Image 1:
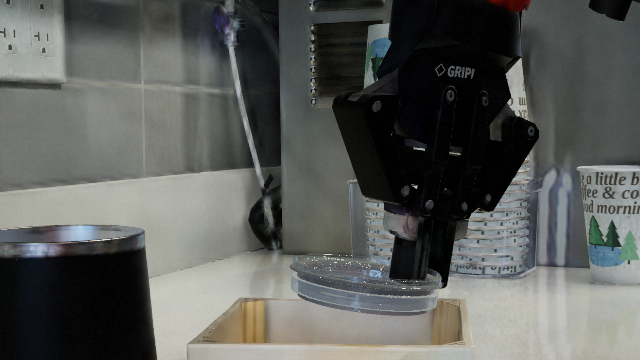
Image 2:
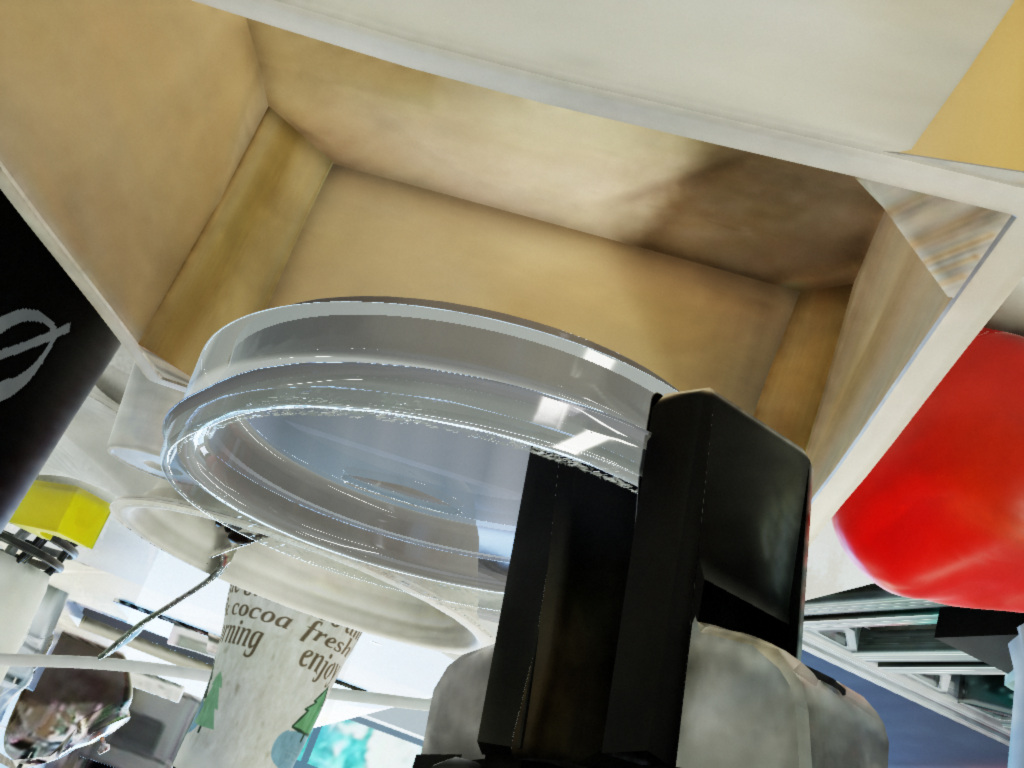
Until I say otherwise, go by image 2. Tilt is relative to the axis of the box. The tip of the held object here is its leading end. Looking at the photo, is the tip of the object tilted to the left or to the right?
To the left.
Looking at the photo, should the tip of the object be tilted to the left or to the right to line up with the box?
To the right.
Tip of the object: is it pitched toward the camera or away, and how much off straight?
Away, 2°
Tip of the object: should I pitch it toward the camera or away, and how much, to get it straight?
Toward, 2°
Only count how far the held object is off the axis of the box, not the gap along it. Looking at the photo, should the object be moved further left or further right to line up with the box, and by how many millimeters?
Further left, 11.5 mm
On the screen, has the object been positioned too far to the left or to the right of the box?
It has been positioned too far to the right.
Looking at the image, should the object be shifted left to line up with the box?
Yes
